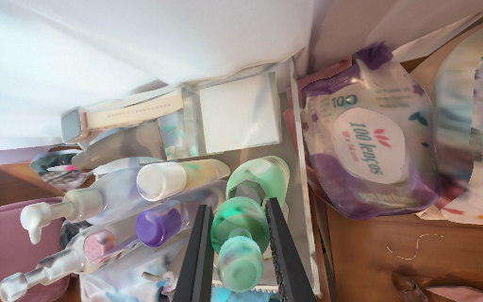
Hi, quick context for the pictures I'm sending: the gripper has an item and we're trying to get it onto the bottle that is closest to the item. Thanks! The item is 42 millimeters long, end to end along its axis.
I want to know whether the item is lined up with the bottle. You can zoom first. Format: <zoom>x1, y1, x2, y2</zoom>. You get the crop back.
<zoom>150, 142, 310, 302</zoom>
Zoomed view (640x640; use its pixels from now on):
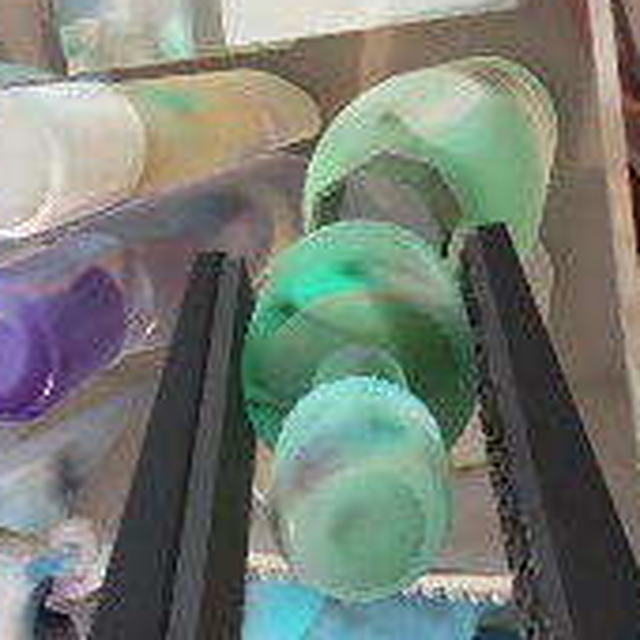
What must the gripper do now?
Tilt the item's back end 17° left and 6° toward the top of the picture, pivoting on its leading end. Shift the item 1.4 mm left and 8.5 mm toward the top of the picture. Then slide it straight on.
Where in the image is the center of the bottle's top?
[376, 241]
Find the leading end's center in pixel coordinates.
[360, 318]
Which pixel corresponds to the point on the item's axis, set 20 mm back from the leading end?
[360, 395]
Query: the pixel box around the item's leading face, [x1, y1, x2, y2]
[257, 219, 463, 415]
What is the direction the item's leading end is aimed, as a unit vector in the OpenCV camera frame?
[0.00, -0.11, 0.99]
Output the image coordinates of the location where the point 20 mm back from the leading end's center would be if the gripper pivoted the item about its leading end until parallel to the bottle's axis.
[315, 377]
